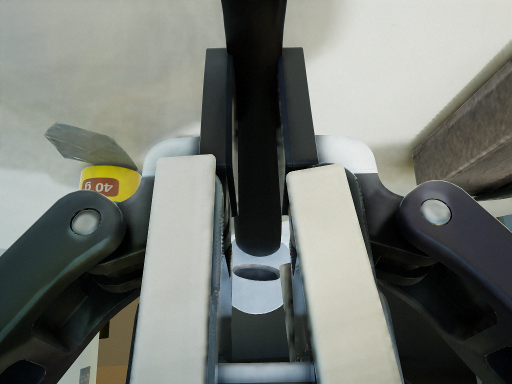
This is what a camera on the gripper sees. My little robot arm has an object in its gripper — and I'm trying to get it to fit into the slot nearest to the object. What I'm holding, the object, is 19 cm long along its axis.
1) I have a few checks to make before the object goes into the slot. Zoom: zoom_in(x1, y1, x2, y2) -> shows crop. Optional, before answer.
zoom_in(190, 150, 390, 350)
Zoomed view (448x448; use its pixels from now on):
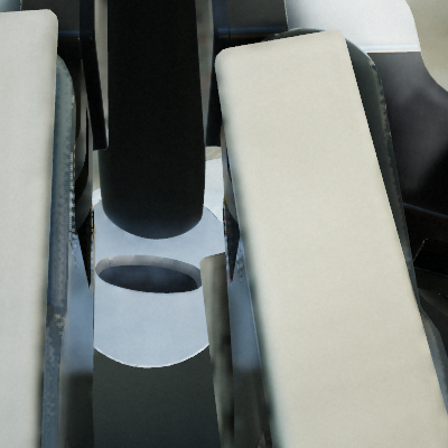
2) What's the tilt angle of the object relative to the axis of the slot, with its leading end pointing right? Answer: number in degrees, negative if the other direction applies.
1.1
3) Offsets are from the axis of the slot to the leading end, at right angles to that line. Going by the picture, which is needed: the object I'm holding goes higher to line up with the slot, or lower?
lower
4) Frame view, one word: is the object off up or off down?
up
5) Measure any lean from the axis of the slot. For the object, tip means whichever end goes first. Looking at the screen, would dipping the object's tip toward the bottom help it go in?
No
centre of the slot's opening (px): [149, 273]
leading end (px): [151, 234]
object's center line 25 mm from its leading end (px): [152, 167]
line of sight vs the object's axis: 28.0 degrees
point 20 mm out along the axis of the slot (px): [152, 263]
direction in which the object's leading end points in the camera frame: [0.00, 0.60, 0.80]
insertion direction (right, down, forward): [-0.02, 0.29, 0.96]
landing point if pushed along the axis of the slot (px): [150, 243]
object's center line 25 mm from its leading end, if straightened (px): [155, 214]
